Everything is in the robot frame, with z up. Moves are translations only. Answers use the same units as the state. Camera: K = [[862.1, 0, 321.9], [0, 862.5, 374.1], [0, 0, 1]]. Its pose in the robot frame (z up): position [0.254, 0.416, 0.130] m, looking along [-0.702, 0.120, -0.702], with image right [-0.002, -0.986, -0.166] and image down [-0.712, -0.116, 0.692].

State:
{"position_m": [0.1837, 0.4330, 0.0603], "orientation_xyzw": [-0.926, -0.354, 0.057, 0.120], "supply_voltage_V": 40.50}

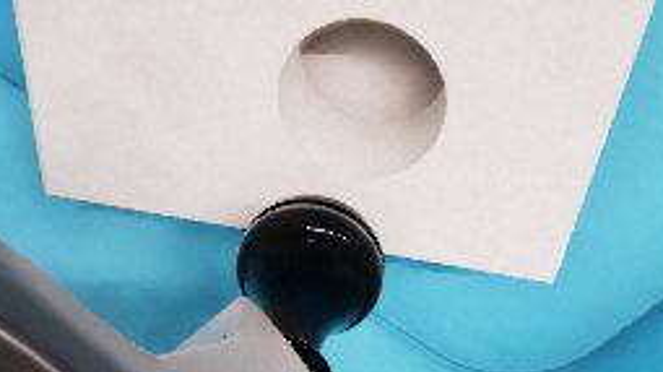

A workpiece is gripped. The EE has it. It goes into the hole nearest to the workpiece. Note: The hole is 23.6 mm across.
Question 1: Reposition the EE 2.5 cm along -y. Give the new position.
[0.1837, 0.4080, 0.0603]

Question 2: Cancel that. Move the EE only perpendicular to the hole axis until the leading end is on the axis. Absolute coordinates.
[0.1971, 0.4294, 0.0603]
